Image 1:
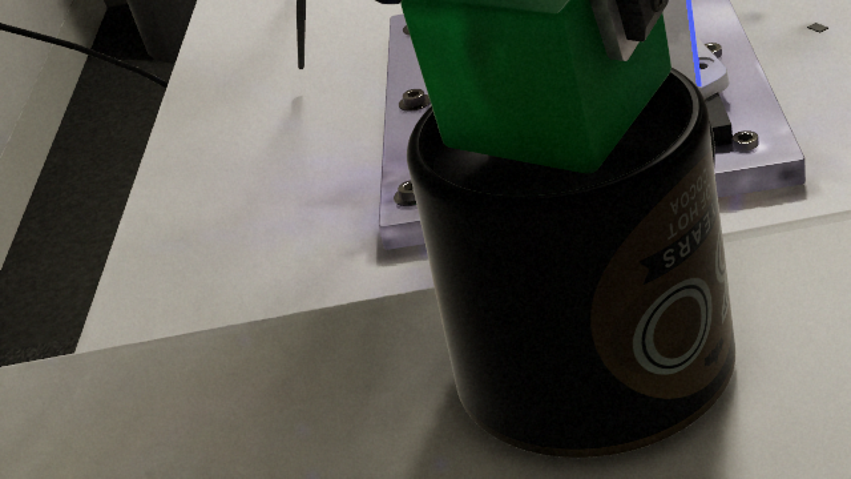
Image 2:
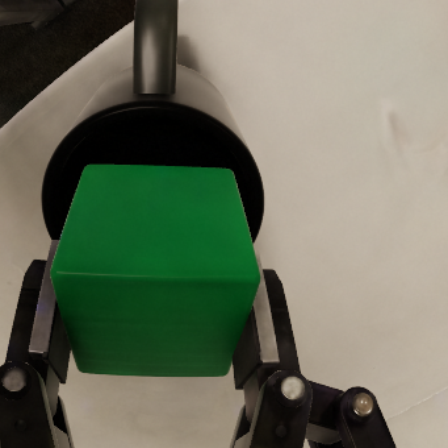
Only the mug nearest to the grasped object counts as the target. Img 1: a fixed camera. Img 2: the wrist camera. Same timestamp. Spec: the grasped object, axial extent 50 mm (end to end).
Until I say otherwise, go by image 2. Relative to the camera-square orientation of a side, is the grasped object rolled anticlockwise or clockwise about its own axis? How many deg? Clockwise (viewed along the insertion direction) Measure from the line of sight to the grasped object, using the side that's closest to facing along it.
0 deg
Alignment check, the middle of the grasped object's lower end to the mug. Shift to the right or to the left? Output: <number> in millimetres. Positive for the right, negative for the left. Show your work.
Leading end at (157, 222), mug at (151, 217)
Gap along the axis ≈ 3.6 mm
Pushed straight in, it lands at (157, 217)
Its miss has a component of 6.1 px to the right
Scale that way ≈ 2.66 px/mm
Offset = 6.1 / 2.66 = 2.3 mm
Answer: -2.3
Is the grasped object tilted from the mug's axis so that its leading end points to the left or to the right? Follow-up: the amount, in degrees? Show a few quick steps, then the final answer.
Leading end at (157, 222)
50 mm back along its center line: (154, 338)
If it were straight, that would be at (152, 325)
The difference has a component of 3.4 px to the right
At about 3.76 px/mm, that's 3.4 / 3.76 = 0.9 mm
Its rear end leans asin(0.9 / 50) = 1° that way, so its leading end points to the left
Answer: 1 deg left
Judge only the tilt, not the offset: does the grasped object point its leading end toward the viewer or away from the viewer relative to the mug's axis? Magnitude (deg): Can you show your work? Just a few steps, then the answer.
If it were straight, the grasped object would be seen about 32° from end-on
It's seen about 39° from end-on
Its rear end leans 39 - 32 = 7° away from the viewer, so its leading end points toward the viewer
Answer: 7 deg toward
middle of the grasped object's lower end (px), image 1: (558, 109)
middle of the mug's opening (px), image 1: (552, 119)
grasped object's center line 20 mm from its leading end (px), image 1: (544, 51)
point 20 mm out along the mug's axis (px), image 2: (148, 249)
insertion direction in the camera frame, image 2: [0.01, -0.53, 0.85]
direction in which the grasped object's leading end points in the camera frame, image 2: [0.00, -0.63, 0.78]
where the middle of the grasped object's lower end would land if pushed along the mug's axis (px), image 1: (560, 120)
